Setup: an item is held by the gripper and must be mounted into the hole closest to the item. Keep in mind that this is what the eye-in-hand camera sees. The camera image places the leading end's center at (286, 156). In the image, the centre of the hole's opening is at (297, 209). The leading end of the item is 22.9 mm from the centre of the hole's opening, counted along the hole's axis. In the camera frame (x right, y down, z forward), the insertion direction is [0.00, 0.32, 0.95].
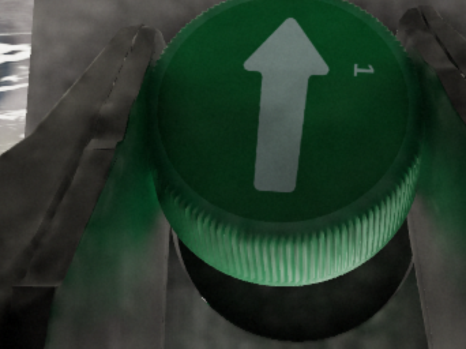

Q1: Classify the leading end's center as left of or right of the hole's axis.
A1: Left

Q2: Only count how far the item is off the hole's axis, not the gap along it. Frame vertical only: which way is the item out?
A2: Toward the top

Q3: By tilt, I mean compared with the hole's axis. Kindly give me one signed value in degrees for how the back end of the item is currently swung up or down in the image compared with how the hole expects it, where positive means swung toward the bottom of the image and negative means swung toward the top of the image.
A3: -15°
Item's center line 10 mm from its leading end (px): (283, 115)
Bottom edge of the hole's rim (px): (297, 341)
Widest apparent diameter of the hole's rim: 257 px
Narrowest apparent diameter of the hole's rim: 252 px
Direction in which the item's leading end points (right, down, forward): [0.02, 0.56, 0.83]
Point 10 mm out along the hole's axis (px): (297, 199)
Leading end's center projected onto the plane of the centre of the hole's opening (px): (287, 185)
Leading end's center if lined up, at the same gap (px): (298, 183)
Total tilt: 15 deg
